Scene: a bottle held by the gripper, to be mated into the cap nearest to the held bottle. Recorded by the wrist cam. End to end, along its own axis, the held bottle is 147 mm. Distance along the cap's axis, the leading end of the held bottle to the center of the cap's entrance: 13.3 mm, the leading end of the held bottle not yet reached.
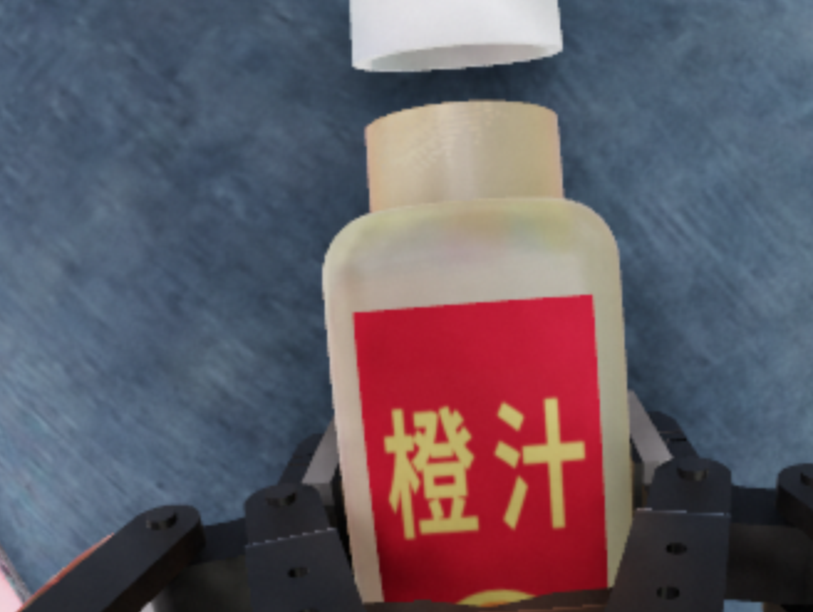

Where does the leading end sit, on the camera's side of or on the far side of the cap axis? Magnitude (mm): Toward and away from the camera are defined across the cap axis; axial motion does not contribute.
Can't tell exactly from this view: somewhere between 17.0 mm to the camera's side and 0.0 mm. A closer look or another angle would help.
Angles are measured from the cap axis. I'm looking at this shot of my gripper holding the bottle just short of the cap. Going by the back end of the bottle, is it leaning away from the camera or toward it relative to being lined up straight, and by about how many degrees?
Toward the camera, 11°
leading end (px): (461, 125)
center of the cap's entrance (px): (457, 57)
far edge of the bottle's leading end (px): (462, 143)
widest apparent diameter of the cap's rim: 188 px
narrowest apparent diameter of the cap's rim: 22 px
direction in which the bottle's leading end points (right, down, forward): [-0.07, -0.99, -0.12]
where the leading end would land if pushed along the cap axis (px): (456, 54)
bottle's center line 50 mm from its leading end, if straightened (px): (482, 385)
